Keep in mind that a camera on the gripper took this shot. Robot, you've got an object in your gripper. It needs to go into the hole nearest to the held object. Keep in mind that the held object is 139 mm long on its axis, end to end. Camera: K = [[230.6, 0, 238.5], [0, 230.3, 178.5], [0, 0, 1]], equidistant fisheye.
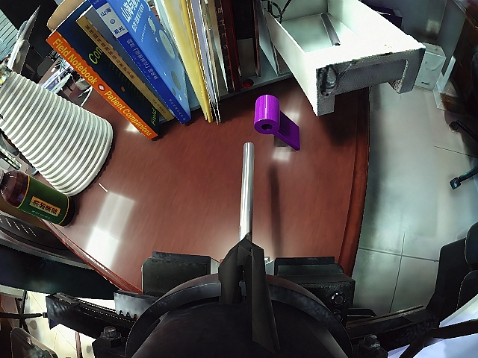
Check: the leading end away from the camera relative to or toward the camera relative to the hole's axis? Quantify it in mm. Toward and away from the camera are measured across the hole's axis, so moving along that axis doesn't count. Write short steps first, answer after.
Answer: Leading end at (249, 144), hole at (266, 127)
Gap along the axis ≈ 22.6 mm
Pushed straight in, it lands at (250, 125)
Its miss has a component of 0.3 px toward the camera
Scale that way ≈ 0.6 px/mm
Offset = 0.3 / 0.6 = 0.5 mm
Answer: Toward, 0.5 mm
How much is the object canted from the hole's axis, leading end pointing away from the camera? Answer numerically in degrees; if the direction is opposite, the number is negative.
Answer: 8
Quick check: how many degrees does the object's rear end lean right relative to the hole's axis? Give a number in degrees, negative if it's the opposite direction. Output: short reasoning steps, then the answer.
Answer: Leading end at (249, 144)
50 mm back along its center line: (247, 189)
If it were straight, that would be at (244, 192)
The difference has a component of 3.1 px right
At about 1.18 px/mm, that's 3.1 / 1.18 = 2.6 mm
Its rear end leans asin(2.6 / 50) = 3° that way, so its leading end points left
Answer: 3
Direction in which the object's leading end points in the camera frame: [0.05, -0.85, 0.53]
